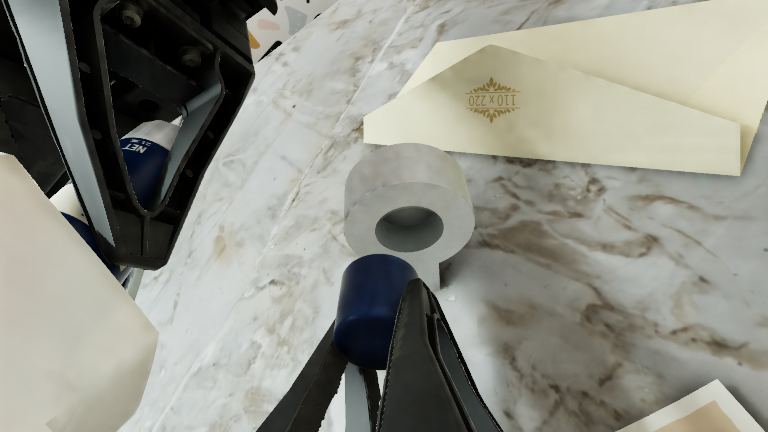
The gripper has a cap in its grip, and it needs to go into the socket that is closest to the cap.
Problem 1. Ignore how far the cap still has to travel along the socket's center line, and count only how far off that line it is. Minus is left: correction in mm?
12.0 mm
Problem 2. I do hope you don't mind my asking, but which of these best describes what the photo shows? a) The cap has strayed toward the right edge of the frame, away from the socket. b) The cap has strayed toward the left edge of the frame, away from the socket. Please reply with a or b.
b
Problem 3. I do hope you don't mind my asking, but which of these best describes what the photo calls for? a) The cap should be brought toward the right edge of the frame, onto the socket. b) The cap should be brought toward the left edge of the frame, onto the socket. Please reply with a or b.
a
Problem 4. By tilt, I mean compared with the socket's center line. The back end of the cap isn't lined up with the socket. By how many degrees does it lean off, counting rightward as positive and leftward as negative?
-3°
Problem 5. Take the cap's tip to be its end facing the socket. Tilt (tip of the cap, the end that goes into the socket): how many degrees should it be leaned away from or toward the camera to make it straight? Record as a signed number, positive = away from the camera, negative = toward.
-11°
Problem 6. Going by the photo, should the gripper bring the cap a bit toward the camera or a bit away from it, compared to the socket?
A bit away from the camera, 9.3 mm.
